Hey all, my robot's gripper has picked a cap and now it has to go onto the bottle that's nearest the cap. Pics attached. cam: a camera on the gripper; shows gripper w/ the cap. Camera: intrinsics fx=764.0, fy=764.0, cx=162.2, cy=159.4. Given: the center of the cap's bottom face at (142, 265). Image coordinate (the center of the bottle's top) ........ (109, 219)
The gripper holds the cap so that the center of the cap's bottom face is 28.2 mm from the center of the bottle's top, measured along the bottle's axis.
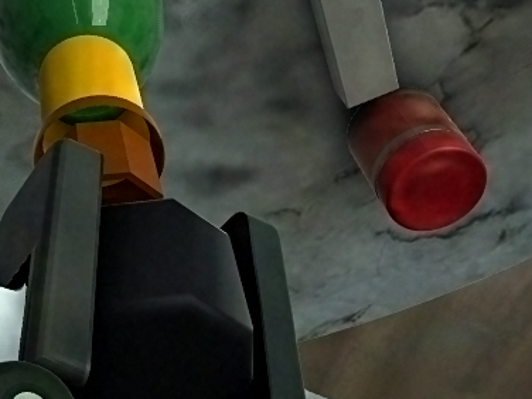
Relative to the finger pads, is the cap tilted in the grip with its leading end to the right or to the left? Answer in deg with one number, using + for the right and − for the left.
1
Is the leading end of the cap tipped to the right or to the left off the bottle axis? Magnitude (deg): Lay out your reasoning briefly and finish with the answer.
Leading end at (142, 265)
20 mm back along its center line: (153, 372)
If it were straight, that would be at (163, 373)
The difference has a component of 9.8 px to the left
At about 8.07 px/mm, that's 9.8 / 8.07 = 1.2 mm
Its rear end leans asin(1.2 / 20) = 3° that way, so its leading end points to the right
Answer: right, 3°
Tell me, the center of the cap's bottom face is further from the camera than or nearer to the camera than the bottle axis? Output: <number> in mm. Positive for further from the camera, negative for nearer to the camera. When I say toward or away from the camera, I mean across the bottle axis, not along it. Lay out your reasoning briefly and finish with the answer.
Leading end at (142, 265), bottle at (109, 219)
Gap along the axis ≈ 28.2 mm
Pushed straight on, it lands at (120, 157)
Its miss has a component of 58.4 px nearer to the camera
Scale that way ≈ 4.44 px/mm
Offset = 58.4 / 4.44 = 13.2 mm
Answer: -13.2
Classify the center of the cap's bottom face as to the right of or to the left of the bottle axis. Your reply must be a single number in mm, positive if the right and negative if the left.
4.0
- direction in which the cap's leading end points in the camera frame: [-0.09, -0.55, 0.83]
